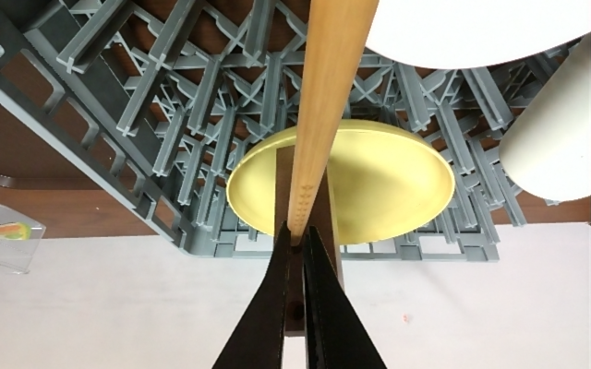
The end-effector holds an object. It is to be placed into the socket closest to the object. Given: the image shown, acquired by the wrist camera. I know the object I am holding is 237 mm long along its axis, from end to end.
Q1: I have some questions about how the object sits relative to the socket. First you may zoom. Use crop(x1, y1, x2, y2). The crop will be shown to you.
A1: crop(240, 210, 340, 310)
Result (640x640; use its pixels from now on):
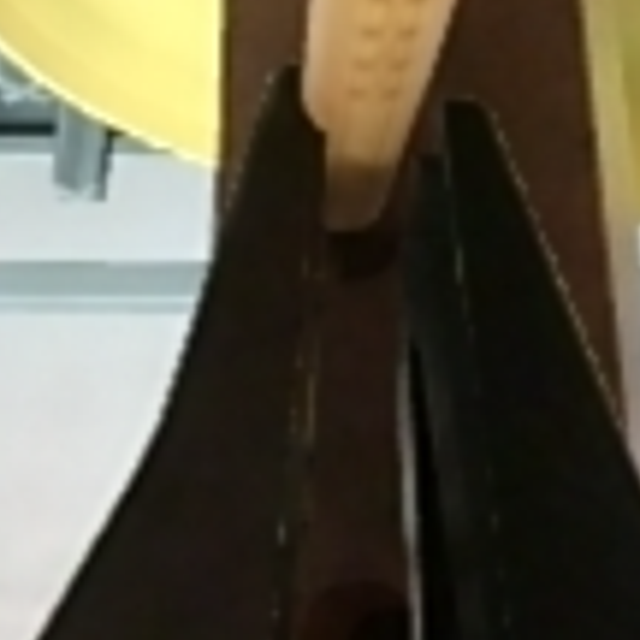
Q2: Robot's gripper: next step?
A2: Swing the object's tail end 18.4° to the left and 9.1° toward the top of the picture, pivoting on its leading end. Move the object 3.8 mm to the left and 3.3 mm toward the top of the picture. Then slide it straight in.
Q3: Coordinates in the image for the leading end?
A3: x=339, y=188
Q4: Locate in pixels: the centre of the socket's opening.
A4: x=352, y=231
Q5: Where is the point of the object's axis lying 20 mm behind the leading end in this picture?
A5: x=353, y=122
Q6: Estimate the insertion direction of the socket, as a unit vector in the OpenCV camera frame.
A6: [0.26, 0.54, 0.80]
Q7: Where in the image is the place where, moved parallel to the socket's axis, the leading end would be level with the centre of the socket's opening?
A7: x=393, y=263
